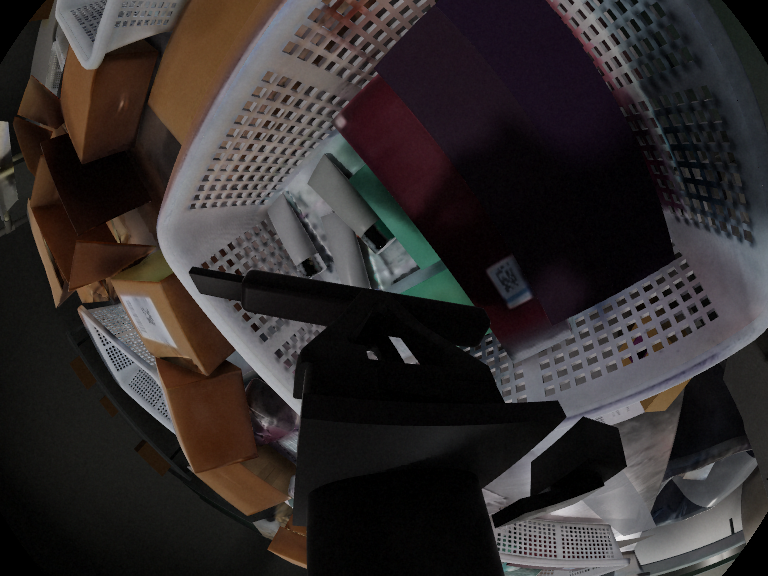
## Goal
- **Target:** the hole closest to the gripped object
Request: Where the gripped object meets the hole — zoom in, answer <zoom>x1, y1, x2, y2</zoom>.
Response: <zoom>360, 200, 710, 550</zoom>
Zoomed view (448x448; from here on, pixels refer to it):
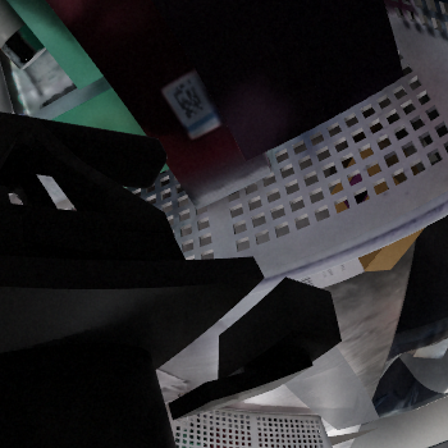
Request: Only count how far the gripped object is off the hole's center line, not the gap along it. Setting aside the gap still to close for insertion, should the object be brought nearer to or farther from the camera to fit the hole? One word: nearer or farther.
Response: farther
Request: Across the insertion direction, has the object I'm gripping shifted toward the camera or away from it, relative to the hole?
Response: It has shifted toward the camera.
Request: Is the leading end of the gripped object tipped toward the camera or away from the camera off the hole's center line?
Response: away
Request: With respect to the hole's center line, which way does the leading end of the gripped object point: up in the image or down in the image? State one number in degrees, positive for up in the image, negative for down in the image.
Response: 0.1
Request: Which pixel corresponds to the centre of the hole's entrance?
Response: [357, 190]
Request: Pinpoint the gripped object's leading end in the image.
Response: [157, 164]
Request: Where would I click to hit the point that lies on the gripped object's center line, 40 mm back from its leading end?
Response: [82, 153]
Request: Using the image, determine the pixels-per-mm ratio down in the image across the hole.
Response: 1.5
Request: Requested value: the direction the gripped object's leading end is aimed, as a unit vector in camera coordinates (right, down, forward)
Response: [0.96, 0.17, 0.23]
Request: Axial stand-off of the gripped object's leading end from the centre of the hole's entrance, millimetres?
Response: 154.1 mm
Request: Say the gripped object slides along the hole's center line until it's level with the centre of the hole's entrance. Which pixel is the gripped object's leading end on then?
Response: [369, 191]
